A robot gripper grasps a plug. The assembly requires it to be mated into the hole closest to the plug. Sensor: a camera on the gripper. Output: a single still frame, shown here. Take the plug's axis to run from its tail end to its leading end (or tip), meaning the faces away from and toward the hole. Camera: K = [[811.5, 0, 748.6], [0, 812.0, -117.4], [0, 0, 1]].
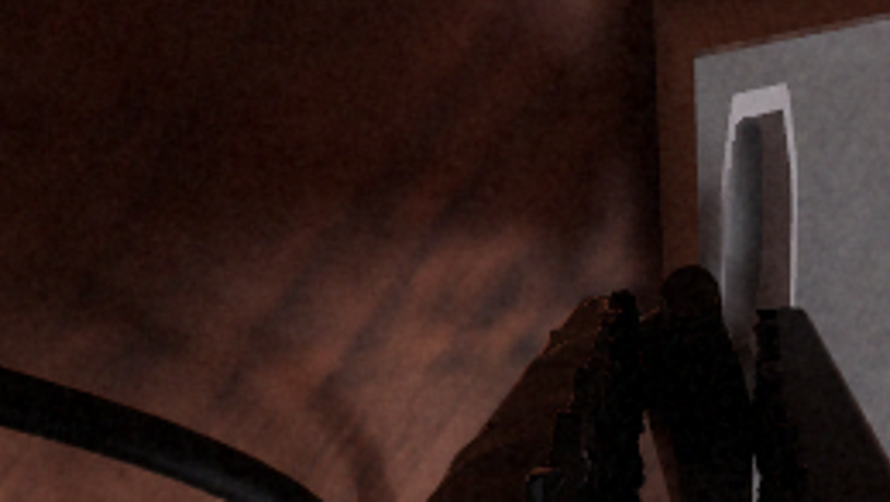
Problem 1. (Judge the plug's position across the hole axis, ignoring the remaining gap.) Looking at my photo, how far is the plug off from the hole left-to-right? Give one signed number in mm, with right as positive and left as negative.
-13 mm
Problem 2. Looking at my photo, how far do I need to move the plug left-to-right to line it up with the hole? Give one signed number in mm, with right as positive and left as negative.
+13 mm
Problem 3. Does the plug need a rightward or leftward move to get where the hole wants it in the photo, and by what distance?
Rightward, 13 mm
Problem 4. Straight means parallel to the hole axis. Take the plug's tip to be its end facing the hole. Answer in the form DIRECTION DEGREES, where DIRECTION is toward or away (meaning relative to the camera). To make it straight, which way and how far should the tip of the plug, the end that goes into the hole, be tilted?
away 11.9
